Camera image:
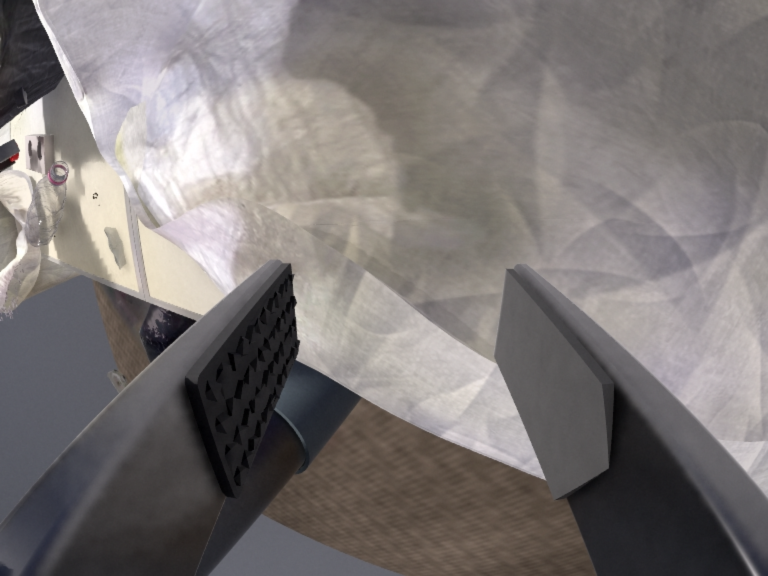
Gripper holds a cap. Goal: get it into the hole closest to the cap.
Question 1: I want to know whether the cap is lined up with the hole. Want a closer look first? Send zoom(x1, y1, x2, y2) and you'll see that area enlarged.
zoom(0, 110, 100, 210)
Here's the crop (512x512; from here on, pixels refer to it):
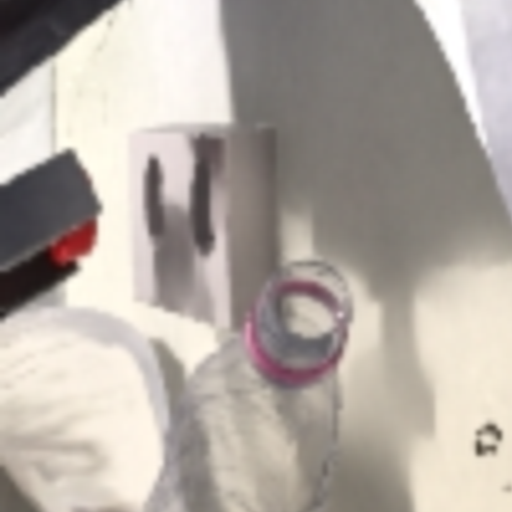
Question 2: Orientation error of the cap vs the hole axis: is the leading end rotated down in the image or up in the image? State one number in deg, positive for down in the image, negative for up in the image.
-3
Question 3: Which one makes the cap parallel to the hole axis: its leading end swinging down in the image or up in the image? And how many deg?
3° down
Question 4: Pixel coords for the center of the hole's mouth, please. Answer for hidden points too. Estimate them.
[154, 201]
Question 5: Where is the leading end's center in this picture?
[85, 210]
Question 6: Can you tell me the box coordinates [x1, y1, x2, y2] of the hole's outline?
[144, 154, 165, 247]
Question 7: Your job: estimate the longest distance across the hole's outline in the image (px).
93
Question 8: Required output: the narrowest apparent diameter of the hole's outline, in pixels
21
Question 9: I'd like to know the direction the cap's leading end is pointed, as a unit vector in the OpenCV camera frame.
[0.30, -0.40, 0.86]
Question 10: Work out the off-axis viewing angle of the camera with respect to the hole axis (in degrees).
75
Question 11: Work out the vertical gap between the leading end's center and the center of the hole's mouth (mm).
26.4
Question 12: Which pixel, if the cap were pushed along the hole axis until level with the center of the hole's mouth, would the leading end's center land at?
[153, 196]
